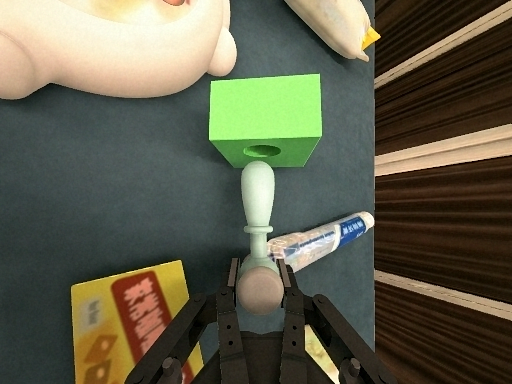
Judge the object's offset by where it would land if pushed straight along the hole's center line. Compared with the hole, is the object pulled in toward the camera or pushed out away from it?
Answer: Pushed out
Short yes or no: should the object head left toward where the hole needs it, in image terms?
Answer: No
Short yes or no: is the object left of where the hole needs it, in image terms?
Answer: Yes
